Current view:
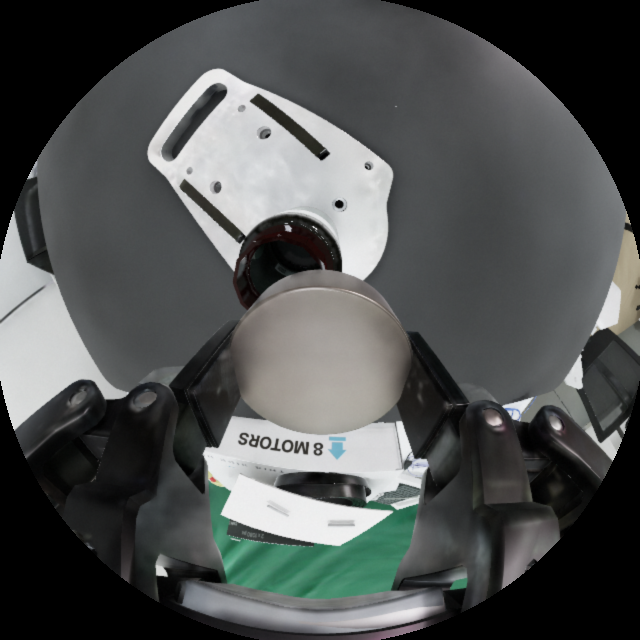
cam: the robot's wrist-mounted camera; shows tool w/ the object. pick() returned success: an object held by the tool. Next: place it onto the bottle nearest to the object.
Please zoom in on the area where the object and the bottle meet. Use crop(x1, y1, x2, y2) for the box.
crop(110, 160, 430, 480)
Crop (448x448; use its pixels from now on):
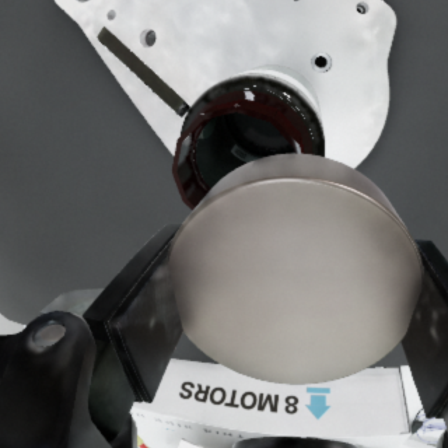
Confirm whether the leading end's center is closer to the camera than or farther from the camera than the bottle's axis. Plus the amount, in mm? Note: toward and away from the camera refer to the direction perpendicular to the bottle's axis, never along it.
Farther, 1 mm
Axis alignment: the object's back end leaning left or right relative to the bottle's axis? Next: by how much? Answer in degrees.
Left, 1.4°
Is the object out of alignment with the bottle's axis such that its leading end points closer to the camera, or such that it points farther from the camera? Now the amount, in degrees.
Farther, 6.2°
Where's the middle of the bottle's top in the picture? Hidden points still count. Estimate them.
[236, 175]
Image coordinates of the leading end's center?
[295, 261]
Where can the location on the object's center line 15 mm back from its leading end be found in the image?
[293, 299]
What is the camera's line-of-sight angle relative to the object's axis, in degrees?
32.4°
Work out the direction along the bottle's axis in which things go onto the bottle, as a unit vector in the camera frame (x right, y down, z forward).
[0.05, -0.53, 0.85]
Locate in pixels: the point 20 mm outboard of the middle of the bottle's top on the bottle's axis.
[222, 202]
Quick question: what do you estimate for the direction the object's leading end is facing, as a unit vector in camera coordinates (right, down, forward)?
[0.04, -0.43, 0.90]
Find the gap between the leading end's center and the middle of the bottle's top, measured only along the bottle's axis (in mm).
37 mm
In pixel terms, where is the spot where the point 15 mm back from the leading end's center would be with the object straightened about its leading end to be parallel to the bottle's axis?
[292, 304]
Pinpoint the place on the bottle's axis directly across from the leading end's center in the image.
[206, 234]
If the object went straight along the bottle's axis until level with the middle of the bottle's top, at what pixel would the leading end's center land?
[300, 194]
